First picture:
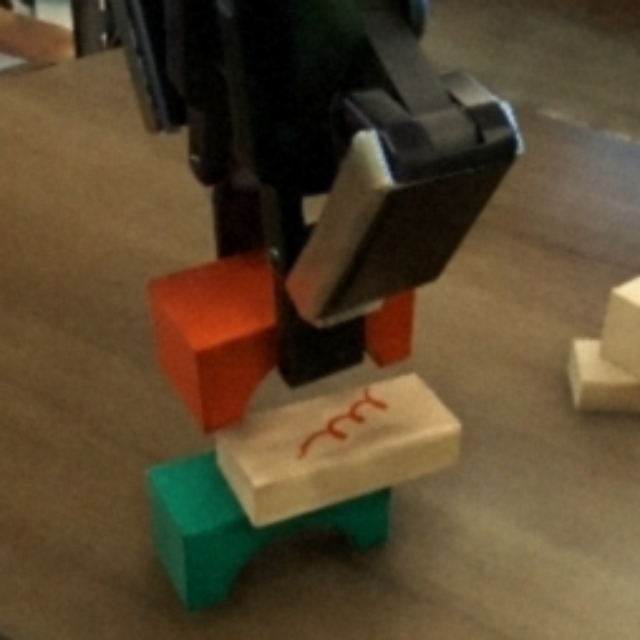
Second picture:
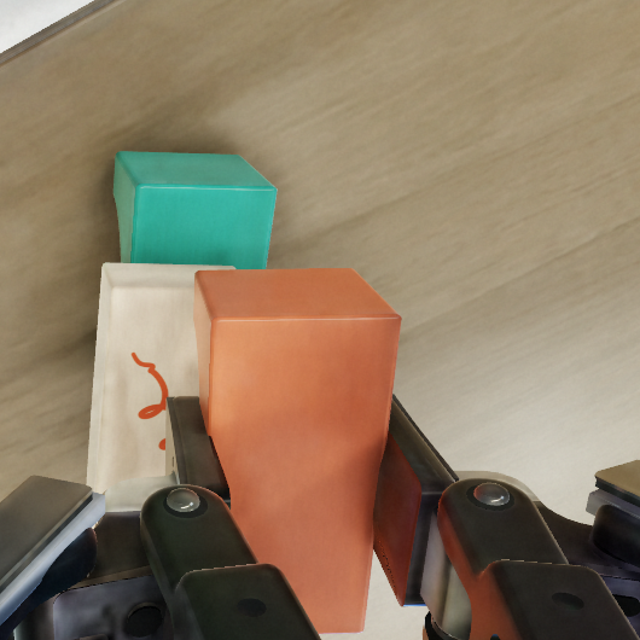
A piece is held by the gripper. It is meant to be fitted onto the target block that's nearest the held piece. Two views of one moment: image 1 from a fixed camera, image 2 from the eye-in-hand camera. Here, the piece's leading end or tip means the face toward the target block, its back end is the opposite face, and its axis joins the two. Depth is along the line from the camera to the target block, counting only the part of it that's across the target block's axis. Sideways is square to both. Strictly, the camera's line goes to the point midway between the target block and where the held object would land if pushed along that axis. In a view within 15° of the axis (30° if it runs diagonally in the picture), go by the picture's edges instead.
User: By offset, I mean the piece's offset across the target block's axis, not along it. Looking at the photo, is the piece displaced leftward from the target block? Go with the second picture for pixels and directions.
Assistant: No

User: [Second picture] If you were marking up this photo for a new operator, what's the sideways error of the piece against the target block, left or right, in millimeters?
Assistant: Right, 18 mm

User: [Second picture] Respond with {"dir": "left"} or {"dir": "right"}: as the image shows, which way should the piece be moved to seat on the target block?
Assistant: {"dir": "left"}

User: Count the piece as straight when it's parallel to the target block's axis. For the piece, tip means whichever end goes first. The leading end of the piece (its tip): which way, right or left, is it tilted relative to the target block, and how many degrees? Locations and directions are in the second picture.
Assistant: Right, 4.2°

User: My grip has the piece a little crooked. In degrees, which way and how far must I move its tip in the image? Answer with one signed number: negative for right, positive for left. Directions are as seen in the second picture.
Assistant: 4.2°

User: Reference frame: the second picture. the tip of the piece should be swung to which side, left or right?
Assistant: left

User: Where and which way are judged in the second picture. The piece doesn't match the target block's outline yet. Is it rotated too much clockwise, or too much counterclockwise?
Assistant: It's rotated too much counterclockwise.

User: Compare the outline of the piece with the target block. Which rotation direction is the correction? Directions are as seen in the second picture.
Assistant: Clockwise

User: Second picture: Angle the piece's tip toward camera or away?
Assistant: toward

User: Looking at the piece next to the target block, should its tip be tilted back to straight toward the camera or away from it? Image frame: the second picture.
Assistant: Its tip should be tilted back toward the camera.
